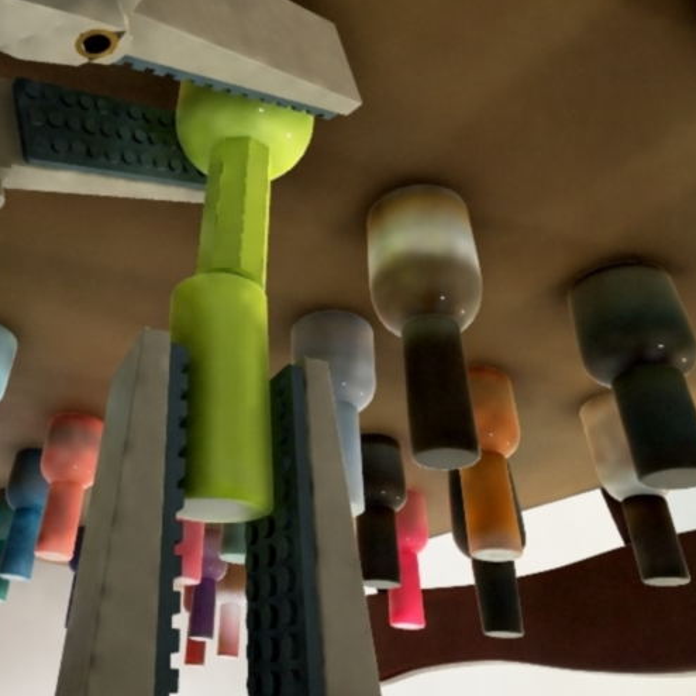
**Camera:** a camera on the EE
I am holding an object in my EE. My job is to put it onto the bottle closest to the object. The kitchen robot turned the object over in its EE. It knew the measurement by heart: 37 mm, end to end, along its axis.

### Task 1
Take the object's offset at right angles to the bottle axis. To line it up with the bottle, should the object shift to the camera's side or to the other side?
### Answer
the other side
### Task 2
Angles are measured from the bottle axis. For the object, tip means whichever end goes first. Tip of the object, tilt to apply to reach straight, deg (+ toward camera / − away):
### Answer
-3.4°
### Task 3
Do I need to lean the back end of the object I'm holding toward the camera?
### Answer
Yes.
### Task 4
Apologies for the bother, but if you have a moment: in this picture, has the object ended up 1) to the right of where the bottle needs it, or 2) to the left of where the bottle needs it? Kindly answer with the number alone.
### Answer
2
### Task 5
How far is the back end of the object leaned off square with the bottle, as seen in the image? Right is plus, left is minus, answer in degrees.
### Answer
3.4°
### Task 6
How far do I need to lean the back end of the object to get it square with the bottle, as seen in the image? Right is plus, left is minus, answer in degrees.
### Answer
-3.4°
